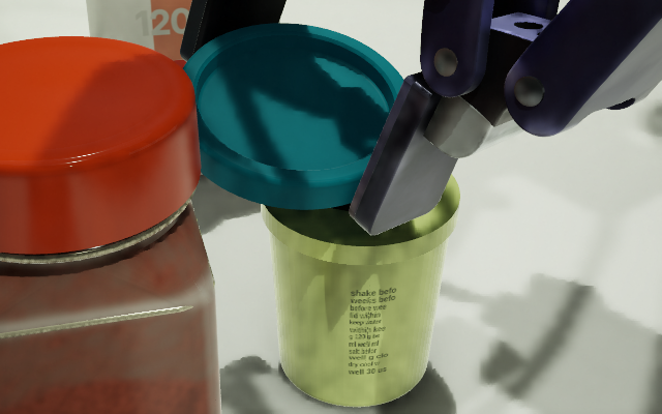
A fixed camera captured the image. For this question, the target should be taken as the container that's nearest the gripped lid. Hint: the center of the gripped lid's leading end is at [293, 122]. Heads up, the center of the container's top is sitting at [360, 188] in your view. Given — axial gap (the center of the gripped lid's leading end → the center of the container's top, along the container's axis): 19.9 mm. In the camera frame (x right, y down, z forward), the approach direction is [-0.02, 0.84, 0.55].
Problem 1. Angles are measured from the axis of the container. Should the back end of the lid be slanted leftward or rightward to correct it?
It should be slanted leftward.
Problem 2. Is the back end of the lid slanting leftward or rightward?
It slants rightward.
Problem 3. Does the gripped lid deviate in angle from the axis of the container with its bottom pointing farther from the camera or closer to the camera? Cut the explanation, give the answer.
farther
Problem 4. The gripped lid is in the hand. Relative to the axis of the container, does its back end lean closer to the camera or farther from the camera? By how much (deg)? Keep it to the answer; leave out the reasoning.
14° closer
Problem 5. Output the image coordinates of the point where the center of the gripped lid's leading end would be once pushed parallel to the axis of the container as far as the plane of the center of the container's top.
[293, 200]
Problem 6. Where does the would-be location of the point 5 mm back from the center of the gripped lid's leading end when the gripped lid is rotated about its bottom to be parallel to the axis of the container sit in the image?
[293, 101]
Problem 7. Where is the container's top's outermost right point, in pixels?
[460, 190]
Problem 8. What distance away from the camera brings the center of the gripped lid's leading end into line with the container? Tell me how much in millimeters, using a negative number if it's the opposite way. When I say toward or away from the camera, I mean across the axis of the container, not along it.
5
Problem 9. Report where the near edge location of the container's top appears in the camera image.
[361, 246]
